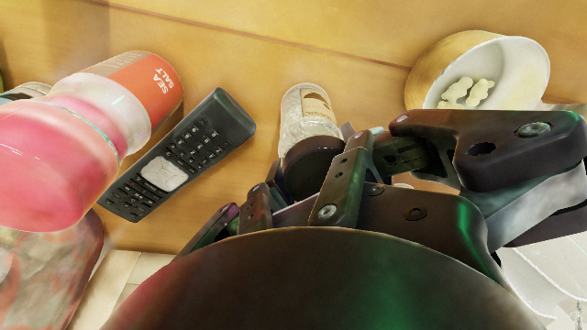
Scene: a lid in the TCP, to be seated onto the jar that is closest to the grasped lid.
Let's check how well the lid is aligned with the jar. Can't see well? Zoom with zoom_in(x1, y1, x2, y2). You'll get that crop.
zoom_in(250, 80, 370, 200)
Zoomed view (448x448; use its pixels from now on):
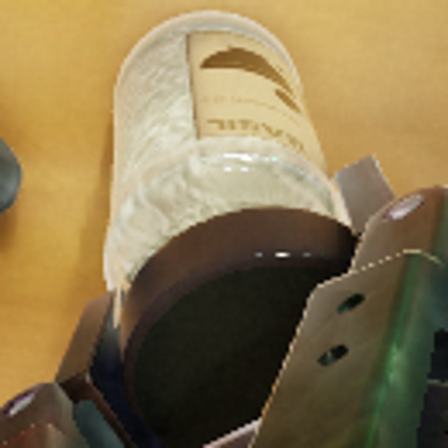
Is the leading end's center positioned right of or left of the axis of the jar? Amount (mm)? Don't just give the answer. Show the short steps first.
Leading end at [258, 324], jar at [230, 270]
Gap along the axis ≈ 15.7 mm
Pushed straight on, it lands at [248, 270]
Its miss has a component of 18.5 px right
Scale that way ≈ 5.72 px/mm
Offset = 18.5 / 5.72 = 3.2 mm
Final answer: 3.2 mm right
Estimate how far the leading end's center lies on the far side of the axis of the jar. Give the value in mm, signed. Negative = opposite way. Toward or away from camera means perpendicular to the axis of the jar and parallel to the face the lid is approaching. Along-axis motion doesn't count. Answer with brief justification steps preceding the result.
Leading end at [258, 324], jar at [230, 270]
Gap along the axis ≈ 15.7 mm
Pushed straight on, it lands at [248, 270]
Its miss has a component of 3.3 px away from the camera
Scale that way ≈ 4.66 px/mm
Offset = 3.3 / 4.66 = 0.7 mm
Final answer: 0.7
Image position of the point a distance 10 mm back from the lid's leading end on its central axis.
[266, 364]
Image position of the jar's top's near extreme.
[211, 159]
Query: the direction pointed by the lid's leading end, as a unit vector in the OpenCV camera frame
[-0.05, -0.61, 0.79]
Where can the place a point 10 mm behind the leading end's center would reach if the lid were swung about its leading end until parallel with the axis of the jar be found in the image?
[265, 364]
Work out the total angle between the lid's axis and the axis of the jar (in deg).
2
